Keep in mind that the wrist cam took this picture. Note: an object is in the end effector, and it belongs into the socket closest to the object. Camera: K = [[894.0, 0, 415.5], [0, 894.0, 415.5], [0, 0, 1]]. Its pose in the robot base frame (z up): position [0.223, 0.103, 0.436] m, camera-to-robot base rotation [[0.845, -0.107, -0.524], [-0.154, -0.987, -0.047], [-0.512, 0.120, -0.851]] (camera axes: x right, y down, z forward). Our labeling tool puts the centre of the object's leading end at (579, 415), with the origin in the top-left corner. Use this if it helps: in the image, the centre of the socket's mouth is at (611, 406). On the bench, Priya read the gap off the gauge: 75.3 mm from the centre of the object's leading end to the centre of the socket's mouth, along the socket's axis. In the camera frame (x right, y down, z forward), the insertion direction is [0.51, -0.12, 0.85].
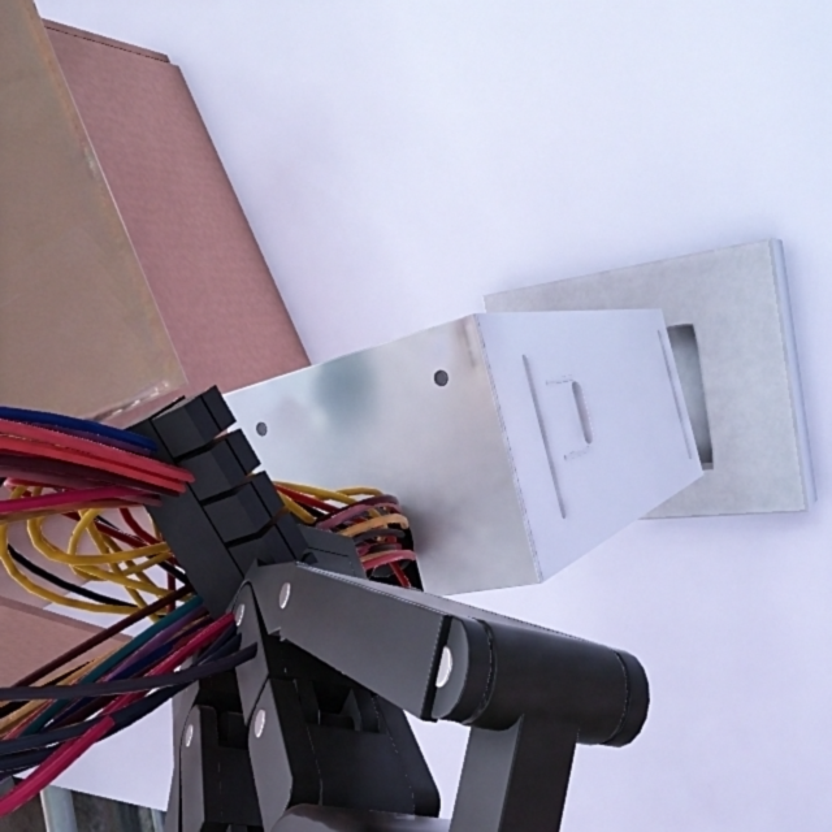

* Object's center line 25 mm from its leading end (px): (555, 423)
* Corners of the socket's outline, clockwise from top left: (518, 350), (694, 322), (715, 469), (538, 482)
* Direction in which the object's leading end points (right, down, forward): [0.52, -0.11, 0.85]
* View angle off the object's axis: 22°
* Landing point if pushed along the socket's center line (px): (637, 396)

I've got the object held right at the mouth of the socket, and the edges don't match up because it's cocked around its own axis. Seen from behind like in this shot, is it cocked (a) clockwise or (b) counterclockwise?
b

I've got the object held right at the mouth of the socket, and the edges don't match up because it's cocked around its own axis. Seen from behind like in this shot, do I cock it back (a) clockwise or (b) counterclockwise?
a

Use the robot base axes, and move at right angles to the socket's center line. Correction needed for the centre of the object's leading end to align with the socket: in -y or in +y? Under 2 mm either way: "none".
-y

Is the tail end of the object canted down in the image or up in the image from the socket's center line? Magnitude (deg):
1° up

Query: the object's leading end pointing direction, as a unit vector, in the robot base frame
[0.01, -0.01, -1.00]

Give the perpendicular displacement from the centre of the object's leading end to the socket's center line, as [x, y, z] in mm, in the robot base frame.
[-12.8, -3.6, 0.0]

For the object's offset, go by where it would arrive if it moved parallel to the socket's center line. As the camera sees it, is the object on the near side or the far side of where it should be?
the near side
